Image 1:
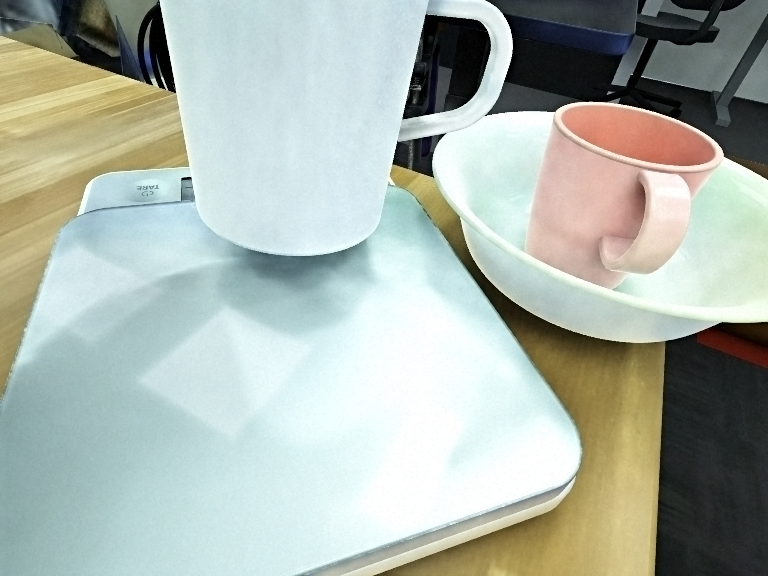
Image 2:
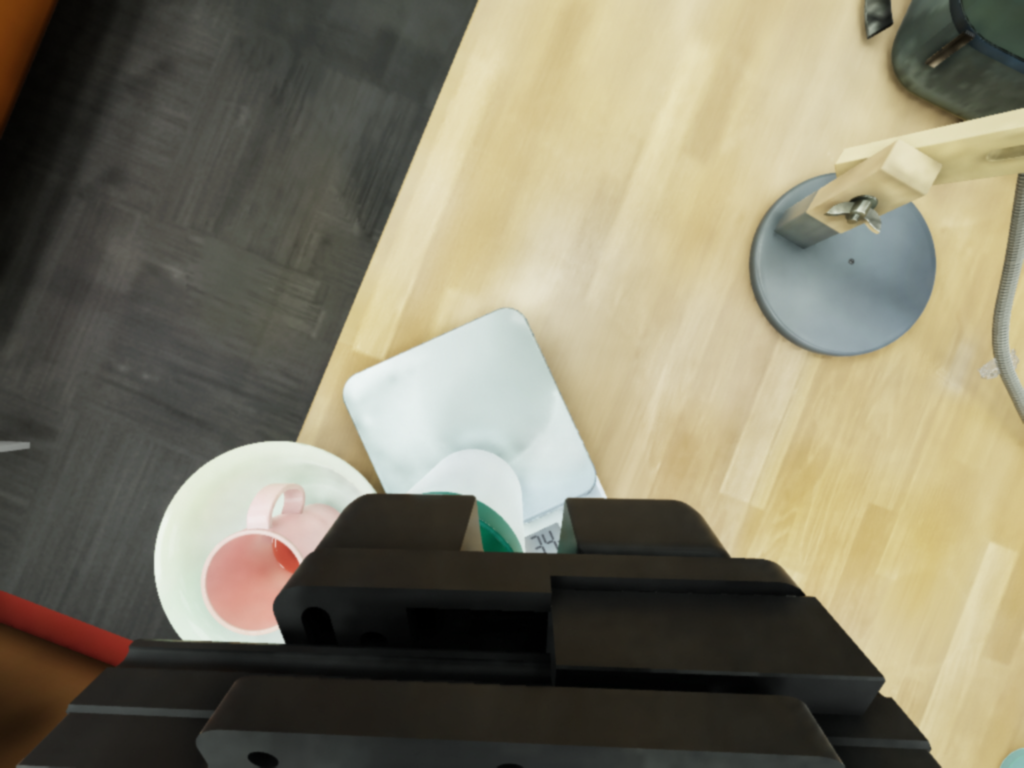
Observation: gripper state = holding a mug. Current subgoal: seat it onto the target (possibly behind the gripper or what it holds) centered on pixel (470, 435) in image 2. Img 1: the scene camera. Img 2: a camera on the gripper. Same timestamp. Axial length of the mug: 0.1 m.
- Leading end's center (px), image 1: [292, 207]
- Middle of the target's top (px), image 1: [278, 311]
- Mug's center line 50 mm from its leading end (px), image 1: [296, 59]
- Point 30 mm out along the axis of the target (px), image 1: [270, 237]
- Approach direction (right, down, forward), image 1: [-0.09, 0.73, 0.67]
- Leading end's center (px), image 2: [474, 495]
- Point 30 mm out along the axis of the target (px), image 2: [464, 443]
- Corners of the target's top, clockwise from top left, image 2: [333, 382], [518, 299], [604, 488], [421, 573]
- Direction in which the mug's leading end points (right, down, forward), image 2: [0.05, -0.06, 1.00]
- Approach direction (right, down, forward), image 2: [-0.02, 0.01, 1.00]
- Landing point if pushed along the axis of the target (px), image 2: [476, 488]
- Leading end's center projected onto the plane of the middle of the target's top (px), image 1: [294, 241]

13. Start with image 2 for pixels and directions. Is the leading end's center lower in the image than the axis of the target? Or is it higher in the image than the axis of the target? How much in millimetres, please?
Lower, 38 mm

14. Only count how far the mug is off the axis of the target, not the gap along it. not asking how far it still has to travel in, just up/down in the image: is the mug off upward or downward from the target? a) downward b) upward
a

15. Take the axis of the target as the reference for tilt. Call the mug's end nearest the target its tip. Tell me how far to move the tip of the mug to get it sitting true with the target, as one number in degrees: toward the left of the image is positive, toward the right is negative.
3.6°

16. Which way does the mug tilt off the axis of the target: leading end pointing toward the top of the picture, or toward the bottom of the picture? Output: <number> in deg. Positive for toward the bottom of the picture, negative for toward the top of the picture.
-4.0

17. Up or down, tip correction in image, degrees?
Down 4.0°

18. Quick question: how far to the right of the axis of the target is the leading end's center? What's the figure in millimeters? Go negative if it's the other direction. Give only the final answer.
+5
